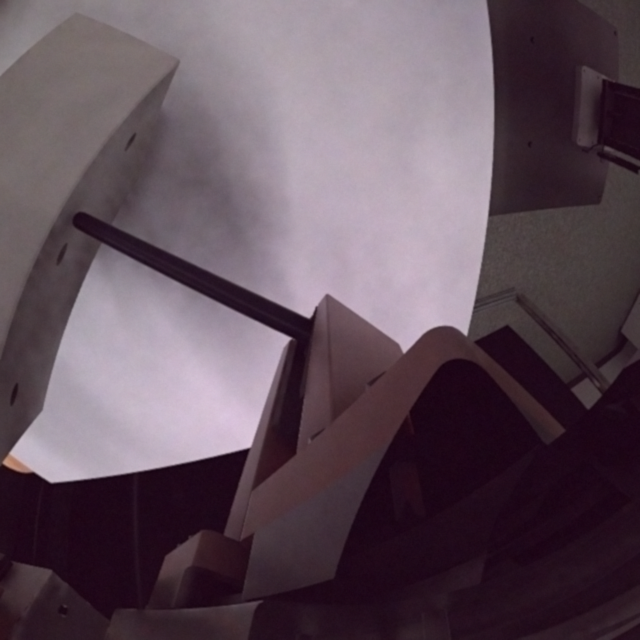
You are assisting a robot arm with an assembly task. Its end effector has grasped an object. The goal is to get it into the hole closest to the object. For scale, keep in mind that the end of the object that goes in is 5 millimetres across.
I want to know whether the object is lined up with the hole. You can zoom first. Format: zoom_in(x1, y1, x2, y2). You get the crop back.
zoom_in(0, 120, 190, 310)
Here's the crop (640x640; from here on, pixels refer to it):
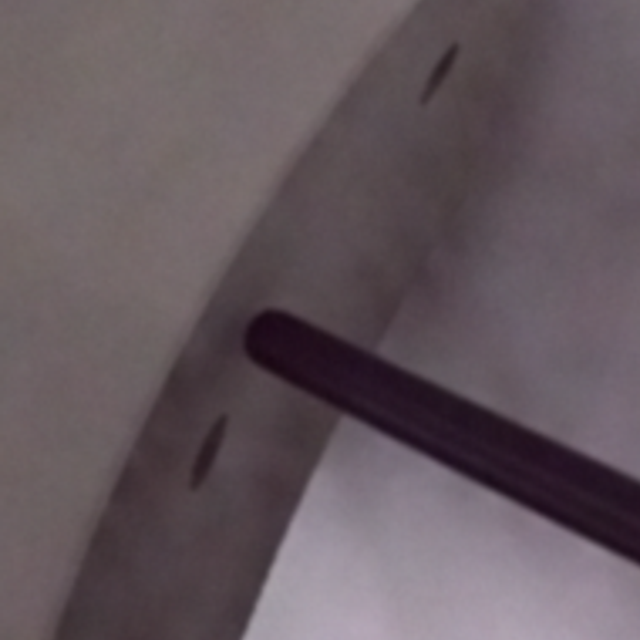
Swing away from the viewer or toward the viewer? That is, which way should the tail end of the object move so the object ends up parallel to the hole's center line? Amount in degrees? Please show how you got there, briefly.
If it were straight, the object would be seen about 75° from end-on
It's seen about 69° from end-on
Its tail end leans 75 - 69 = 6° toward the viewer, so its leading end points away from the viewer
So: 6° away
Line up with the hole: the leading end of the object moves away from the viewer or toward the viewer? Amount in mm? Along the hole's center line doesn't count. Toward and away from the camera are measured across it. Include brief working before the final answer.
Leading end at [249, 327], hole at [208, 452]
Gap along the axis ≈ 0.3 mm
Pushed straight in, it lands at [245, 325]
Its miss has a component of 20.0 px toward the viewer
Scale that way ≈ 3.23 px/mm
Offset = 20.0 / 3.23 = 6.2 mm
So: 6.2 mm away
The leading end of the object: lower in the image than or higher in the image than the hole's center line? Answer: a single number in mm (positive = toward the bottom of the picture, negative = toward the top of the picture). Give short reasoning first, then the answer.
Leading end at [249, 327], hole at [208, 452]
Gap along the axis ≈ 0.3 mm
Pushed straight in, it lands at [245, 325]
Its miss has a component of 130.0 px toward the top of the picture
Scale that way ≈ 14.47 px/mm
Offset = 130.0 / 14.47 = 9.0 mm
So: -9.0
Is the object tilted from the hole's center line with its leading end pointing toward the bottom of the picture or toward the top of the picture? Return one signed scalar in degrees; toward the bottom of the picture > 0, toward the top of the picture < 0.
-1
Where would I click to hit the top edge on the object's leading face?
[262, 300]
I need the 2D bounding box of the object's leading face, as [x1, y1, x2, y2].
[233, 299, 264, 354]
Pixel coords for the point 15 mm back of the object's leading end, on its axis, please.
[425, 416]
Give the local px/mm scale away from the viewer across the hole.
3.1
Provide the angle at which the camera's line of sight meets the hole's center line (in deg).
76
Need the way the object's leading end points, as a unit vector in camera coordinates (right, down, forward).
[-0.79, -0.40, -0.47]
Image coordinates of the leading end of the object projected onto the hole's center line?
[212, 454]
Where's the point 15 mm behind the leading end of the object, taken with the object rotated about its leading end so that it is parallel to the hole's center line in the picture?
[428, 416]
